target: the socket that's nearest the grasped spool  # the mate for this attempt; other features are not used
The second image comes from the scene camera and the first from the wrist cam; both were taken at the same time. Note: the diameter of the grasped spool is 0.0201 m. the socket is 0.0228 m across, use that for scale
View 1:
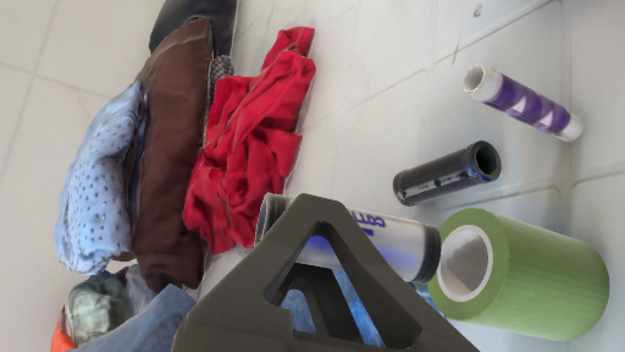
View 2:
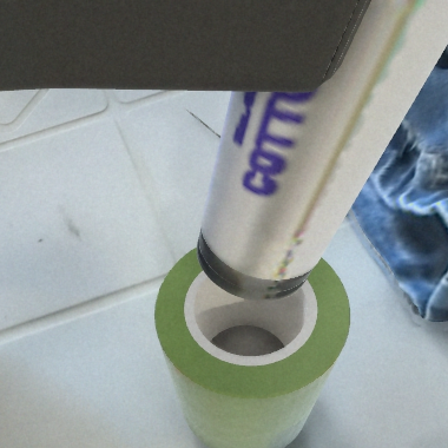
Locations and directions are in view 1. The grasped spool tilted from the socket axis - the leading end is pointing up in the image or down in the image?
up
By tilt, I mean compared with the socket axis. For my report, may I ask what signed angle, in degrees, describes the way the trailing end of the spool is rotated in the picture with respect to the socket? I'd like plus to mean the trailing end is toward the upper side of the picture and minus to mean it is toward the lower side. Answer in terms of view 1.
-4°
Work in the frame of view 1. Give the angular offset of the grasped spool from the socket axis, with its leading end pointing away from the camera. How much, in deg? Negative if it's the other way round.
-14
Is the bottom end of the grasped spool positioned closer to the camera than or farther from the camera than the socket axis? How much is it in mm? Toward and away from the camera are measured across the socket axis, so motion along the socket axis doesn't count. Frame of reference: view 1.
0.0 mm
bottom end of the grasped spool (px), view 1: [428, 254]
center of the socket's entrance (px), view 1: [463, 262]
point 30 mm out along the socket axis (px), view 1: [394, 244]
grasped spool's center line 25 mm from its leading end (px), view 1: [357, 241]
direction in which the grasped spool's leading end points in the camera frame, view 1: [0.96, 0.20, 0.21]
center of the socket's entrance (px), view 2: [249, 305]
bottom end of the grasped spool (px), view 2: [252, 257]
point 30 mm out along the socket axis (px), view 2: [256, 196]
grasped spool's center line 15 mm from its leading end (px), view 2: [281, 185]
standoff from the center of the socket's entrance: 15.8 mm
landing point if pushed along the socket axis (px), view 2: [249, 305]
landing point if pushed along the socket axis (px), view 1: [463, 263]
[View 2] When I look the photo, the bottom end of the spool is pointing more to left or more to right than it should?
left
